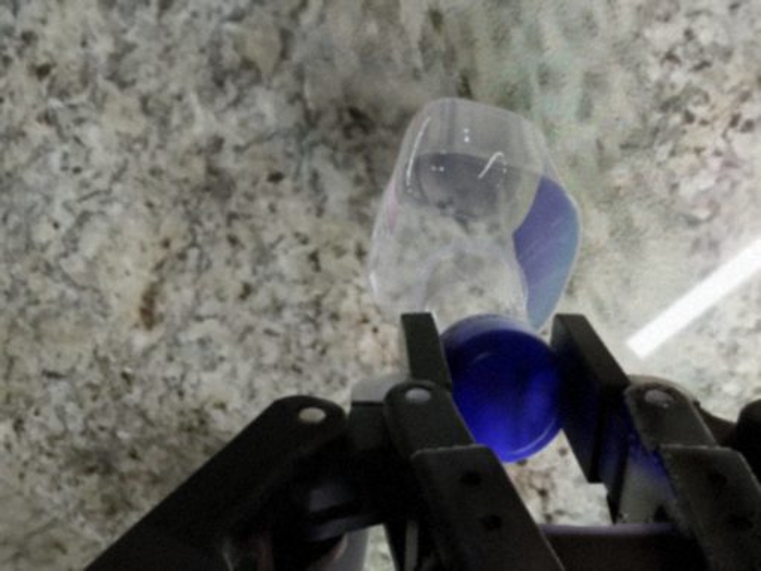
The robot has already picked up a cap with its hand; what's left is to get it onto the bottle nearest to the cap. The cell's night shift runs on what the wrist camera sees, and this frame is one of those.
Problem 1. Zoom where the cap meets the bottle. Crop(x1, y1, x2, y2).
crop(350, 170, 630, 450)
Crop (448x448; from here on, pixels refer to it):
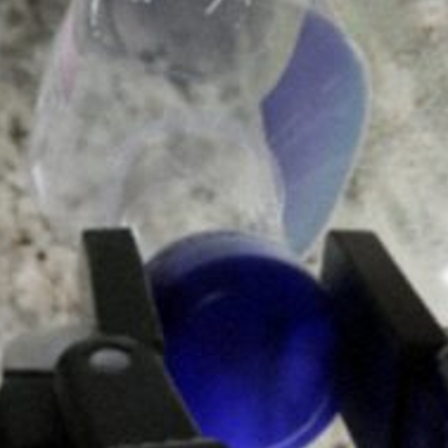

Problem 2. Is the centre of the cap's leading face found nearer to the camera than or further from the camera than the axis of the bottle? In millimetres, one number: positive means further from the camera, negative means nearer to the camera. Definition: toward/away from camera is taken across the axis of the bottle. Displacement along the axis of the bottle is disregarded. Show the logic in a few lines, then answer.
Leading end at (221, 329), bottle at (192, 248)
Gap along the axis ≈ 19.3 mm
Pushed straight on, it lands at (217, 269)
Its miss has a component of 21.7 px further from the camera
Scale that way ≈ 5.5 px/mm
Offset = 21.7 / 5.5 = 3.9 mm
=> +3.9

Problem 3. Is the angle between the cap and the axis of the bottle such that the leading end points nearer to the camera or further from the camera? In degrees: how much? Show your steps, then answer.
Leading end at (221, 329)
20 mm back along its center line: (249, 371)
If it were straight, that would be at (226, 405)
The difference has a component of 30.4 px nearer to the camera
At about 6.46 px/mm, that's 30.4 / 6.46 = 4.7 mm
Its tail end leans asin(4.7 / 20) = 14° that way, so its leading end points further from the camera
=> further, 14°

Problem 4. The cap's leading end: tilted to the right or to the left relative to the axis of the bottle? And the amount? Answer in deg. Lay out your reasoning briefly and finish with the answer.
Leading end at (221, 329)
20 mm back along its center line: (249, 371)
If it were straight, that would be at (226, 405)
The difference has a component of 24.1 px to the right
At about 7.68 px/mm, that's 24.1 / 7.68 = 3.1 mm
Its tail end leans asin(3.1 / 20) = 9° that way, so its leading end points to the left
=> left, 9°

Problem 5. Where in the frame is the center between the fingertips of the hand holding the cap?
(219, 289)

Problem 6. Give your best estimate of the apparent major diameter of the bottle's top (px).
157 px

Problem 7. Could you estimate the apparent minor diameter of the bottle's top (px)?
139 px

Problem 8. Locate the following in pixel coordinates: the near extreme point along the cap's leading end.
(212, 228)

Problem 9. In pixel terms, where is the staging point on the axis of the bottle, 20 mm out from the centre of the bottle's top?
(194, 309)

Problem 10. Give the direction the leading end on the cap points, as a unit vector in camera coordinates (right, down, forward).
[-0.04, -0.15, 0.99]

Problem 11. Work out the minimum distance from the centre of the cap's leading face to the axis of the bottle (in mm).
5.4 mm
